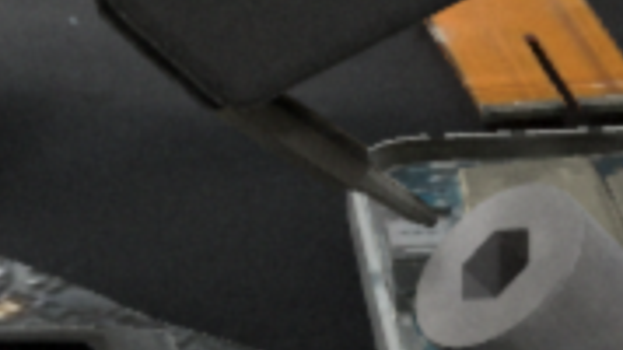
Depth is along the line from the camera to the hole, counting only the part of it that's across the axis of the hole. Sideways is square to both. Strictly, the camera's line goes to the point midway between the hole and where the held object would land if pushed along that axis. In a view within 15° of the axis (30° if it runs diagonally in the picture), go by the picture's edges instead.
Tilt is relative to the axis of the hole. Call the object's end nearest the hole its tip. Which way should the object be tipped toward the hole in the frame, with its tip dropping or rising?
dropping
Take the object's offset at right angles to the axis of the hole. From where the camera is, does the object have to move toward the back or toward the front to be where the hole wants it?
front
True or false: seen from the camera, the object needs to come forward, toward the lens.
True
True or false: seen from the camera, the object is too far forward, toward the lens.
False
